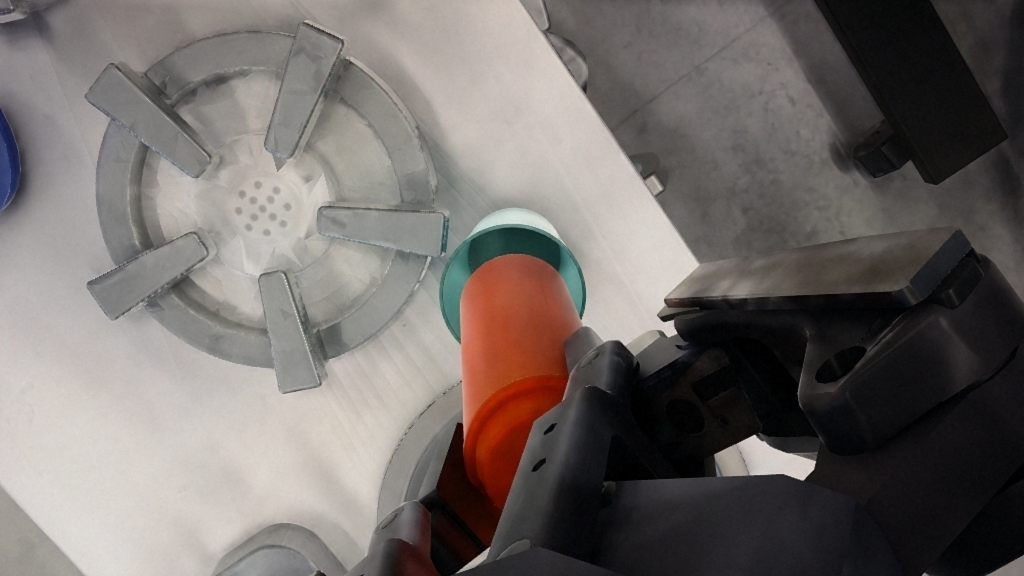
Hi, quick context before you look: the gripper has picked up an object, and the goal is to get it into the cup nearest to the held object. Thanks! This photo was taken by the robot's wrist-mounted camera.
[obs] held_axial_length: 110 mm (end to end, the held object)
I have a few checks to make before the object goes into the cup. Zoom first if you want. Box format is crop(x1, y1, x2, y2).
crop(360, 140, 720, 500)
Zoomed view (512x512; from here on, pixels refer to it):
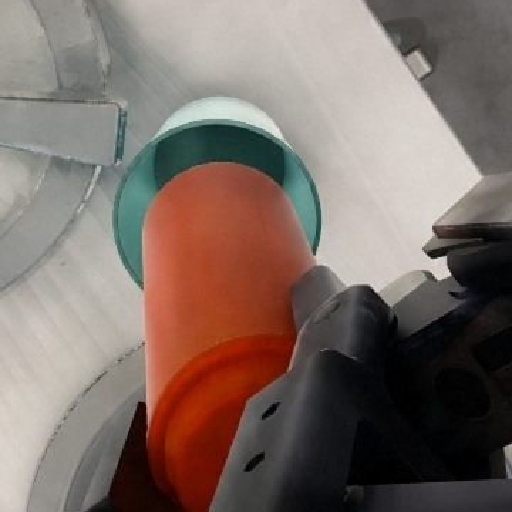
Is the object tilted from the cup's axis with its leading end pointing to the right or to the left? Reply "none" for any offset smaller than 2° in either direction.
Left
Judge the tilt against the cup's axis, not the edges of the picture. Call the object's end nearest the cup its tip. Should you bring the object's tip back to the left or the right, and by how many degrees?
The right, 5°
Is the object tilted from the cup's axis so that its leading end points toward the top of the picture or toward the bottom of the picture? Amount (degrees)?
Up, 7°
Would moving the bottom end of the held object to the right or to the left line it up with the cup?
Left
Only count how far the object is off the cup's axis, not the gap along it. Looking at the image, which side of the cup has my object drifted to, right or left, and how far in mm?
Right, 0.8 mm
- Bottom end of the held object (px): (220, 234)
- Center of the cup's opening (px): (216, 222)
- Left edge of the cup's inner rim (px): (117, 222)
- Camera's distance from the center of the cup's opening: 25.4 cm
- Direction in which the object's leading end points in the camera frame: [-0.08, -0.35, 0.93]
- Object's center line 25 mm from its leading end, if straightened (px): (219, 266)
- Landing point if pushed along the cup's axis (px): (220, 221)
